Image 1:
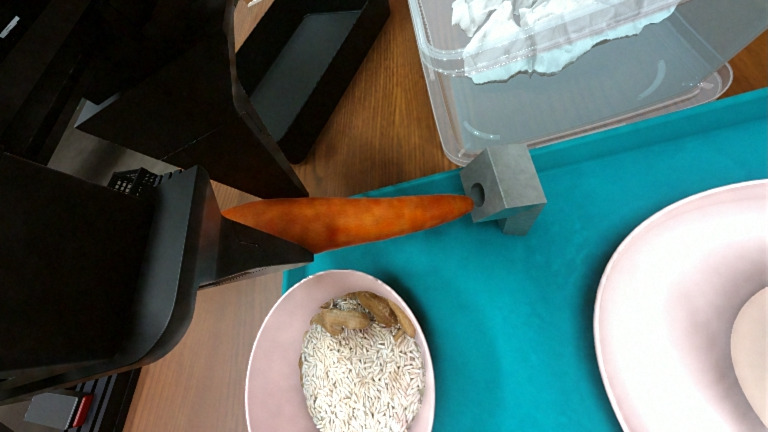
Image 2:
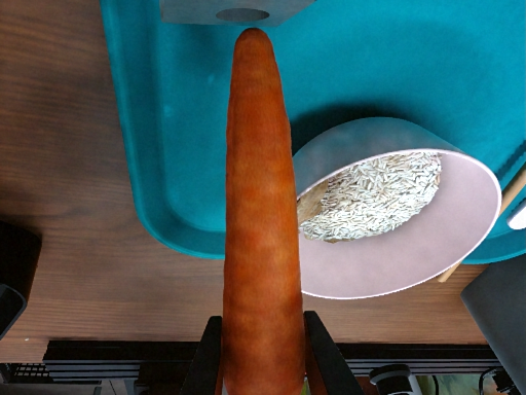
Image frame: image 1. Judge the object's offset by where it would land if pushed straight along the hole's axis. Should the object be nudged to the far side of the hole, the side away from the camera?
No
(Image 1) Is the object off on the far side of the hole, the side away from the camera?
Yes
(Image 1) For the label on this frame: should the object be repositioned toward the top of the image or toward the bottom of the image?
Top
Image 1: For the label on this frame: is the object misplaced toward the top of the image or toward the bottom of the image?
Bottom
